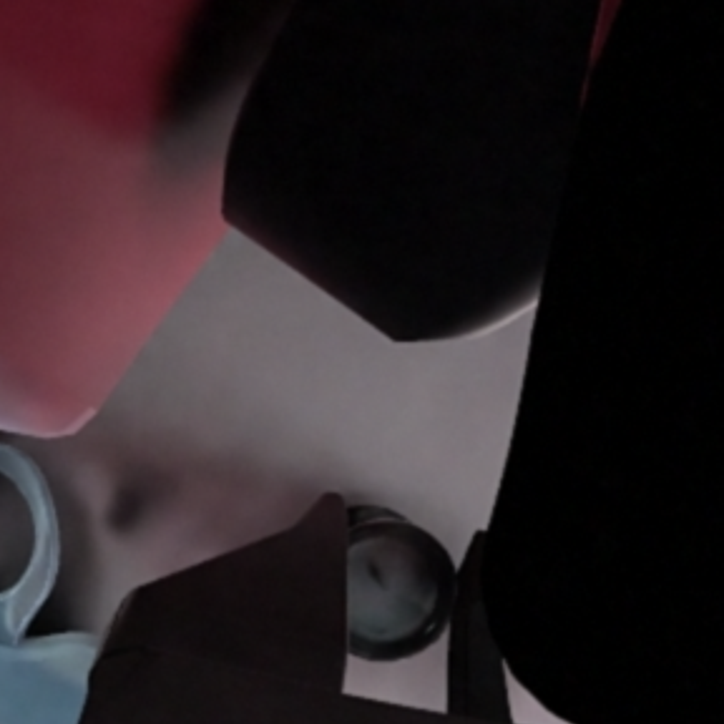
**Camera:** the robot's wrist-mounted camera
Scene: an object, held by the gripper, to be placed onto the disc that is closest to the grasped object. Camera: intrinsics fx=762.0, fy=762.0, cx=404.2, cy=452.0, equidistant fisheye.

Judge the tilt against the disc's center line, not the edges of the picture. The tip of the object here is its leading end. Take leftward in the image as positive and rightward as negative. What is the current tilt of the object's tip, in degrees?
-7°
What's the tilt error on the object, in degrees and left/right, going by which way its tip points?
7° right
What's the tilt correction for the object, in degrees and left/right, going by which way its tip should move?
7° left
